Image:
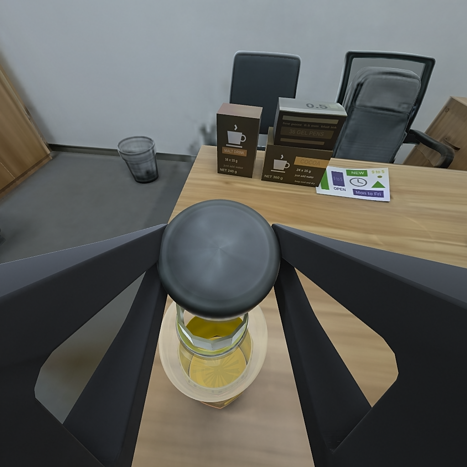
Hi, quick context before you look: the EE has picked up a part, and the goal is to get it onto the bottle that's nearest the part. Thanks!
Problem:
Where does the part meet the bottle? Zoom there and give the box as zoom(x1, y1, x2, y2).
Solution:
zoom(100, 160, 330, 390)
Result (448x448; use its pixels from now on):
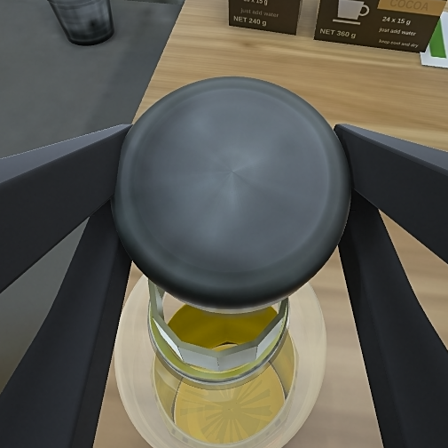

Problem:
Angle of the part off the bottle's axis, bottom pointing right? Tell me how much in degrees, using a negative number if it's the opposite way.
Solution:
+1

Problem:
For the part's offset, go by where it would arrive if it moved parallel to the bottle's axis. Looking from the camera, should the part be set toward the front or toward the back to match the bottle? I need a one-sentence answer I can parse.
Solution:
It should be set toward the front.

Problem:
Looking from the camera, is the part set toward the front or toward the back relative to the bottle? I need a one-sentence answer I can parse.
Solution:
It is set toward the back.

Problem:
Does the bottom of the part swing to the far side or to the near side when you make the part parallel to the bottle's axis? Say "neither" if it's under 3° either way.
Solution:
Near side

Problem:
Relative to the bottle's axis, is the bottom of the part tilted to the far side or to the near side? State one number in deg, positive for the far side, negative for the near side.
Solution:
+16

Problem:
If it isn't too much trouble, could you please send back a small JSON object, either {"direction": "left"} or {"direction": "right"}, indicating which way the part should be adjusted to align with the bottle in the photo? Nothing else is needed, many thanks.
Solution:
{"direction": "left"}

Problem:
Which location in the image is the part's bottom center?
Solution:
(233, 202)

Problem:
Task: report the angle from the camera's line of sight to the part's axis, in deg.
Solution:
16

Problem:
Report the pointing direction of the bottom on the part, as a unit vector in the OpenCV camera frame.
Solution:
[-0.05, 0.42, 0.91]

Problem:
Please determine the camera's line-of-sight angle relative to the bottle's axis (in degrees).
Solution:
22

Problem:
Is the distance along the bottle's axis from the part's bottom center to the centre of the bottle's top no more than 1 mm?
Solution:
No

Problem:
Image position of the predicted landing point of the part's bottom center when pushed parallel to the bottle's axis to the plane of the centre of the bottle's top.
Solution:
(234, 262)

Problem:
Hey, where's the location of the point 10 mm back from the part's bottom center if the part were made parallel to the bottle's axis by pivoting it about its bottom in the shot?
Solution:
(233, 174)

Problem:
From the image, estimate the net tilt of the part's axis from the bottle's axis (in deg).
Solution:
16
